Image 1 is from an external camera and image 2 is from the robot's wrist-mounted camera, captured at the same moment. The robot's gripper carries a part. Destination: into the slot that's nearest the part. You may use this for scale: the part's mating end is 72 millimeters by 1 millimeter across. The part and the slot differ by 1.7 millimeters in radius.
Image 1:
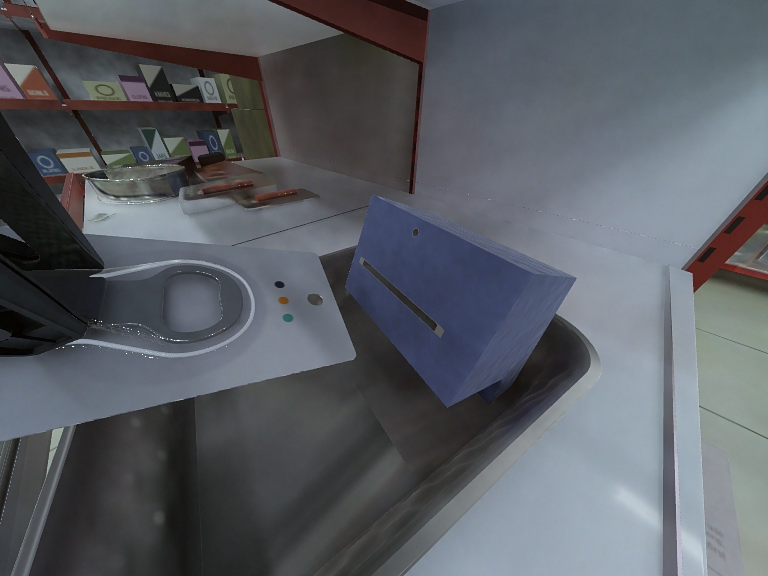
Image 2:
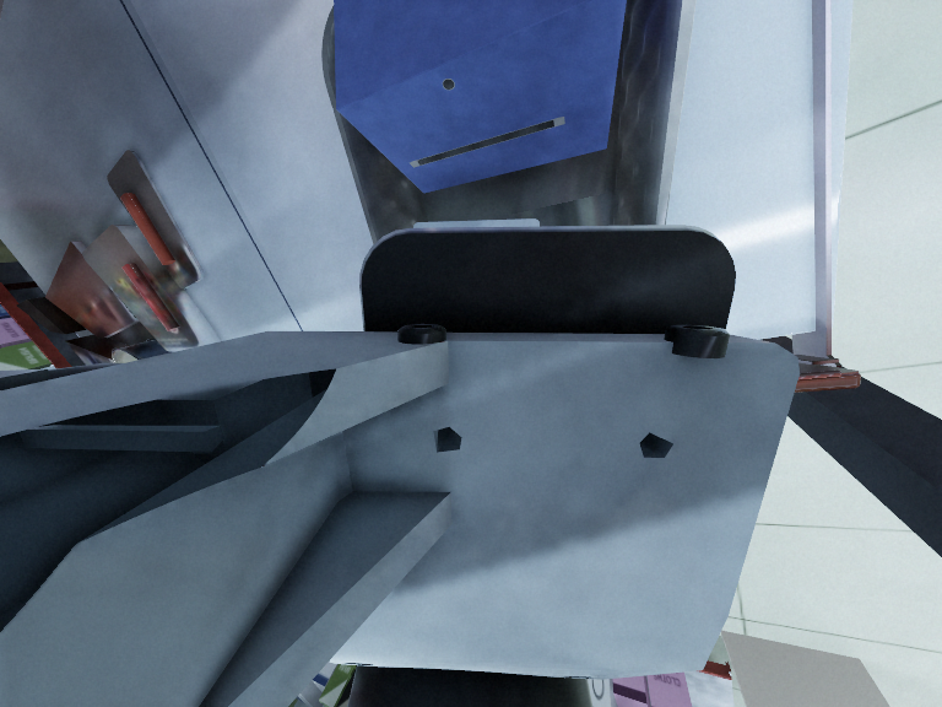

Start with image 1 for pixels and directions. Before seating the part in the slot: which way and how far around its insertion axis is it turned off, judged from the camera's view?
clockwise 19°
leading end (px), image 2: (475, 220)
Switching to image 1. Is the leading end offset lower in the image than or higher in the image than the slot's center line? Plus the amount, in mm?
lower, 4.7 mm
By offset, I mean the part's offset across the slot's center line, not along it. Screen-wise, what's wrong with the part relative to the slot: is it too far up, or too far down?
It's too far down on the screen.
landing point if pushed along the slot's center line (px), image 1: (383, 297)
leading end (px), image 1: (334, 298)
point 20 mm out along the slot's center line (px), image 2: (479, 183)
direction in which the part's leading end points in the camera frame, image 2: [-0.01, -1.00, -0.04]
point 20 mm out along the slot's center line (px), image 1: (366, 289)
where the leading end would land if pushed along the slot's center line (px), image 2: (475, 158)
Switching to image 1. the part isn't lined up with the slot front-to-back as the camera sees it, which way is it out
back, away from the camera
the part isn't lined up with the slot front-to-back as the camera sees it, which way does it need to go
forward, toward the camera
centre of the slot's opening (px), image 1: (393, 289)
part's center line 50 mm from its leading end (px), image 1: (225, 303)
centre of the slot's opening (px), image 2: (479, 145)
